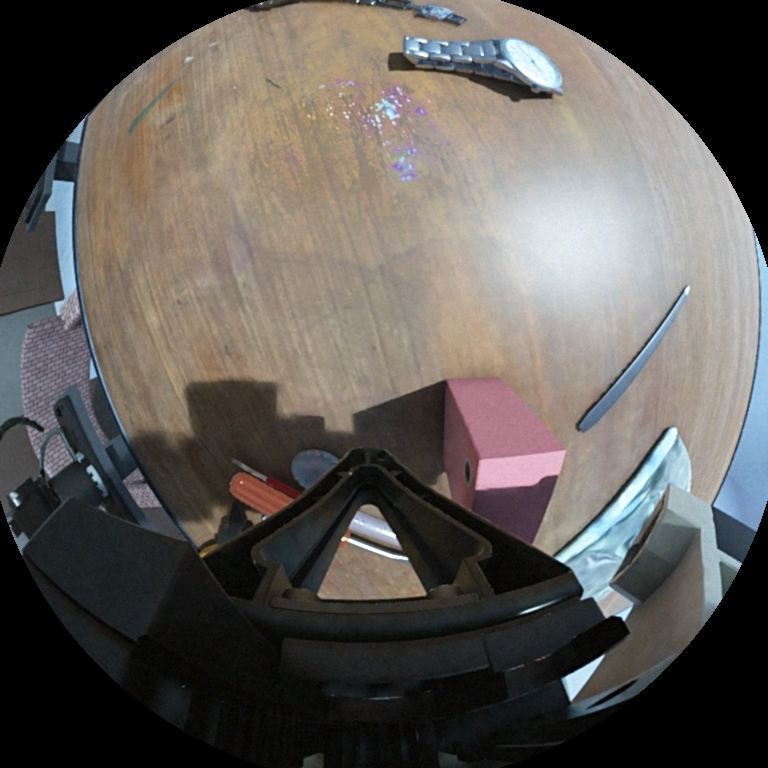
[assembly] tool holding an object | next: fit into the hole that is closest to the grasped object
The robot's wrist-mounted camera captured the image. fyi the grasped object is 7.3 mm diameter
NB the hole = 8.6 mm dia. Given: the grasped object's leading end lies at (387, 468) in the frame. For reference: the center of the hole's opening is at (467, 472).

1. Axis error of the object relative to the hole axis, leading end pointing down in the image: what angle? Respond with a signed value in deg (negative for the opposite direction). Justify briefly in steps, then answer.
Leading end at (387, 468)
20 mm back along its center line: (333, 463)
If it were straight, that would be at (333, 467)
The difference has a component of 4.7 px up in the image
At about 2.7 px/mm, that's 4.7 / 2.7 = 1.7 mm
Its back end leans asin(1.7 / 20) = 5° that way, so its leading end points down in the image
Answer: +5
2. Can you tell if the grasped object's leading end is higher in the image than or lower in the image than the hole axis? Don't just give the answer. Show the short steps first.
Leading end at (387, 468), hole at (467, 472)
Gap along the axis ≈ 28.2 mm
Pushed straight in, it lands at (466, 464)
Its miss has a component of 7.8 px up in the image
Scale that way ≈ 2.78 px/mm
Offset = 7.8 / 2.78 = 2.8 mm
Answer: Higher
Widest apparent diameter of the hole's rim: 24 px
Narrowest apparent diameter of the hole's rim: 5 px
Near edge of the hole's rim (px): (470, 472)
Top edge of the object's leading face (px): (388, 458)
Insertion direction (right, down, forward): [1.00, -0.04, -0.08]
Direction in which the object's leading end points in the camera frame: [0.99, 0.05, -0.10]
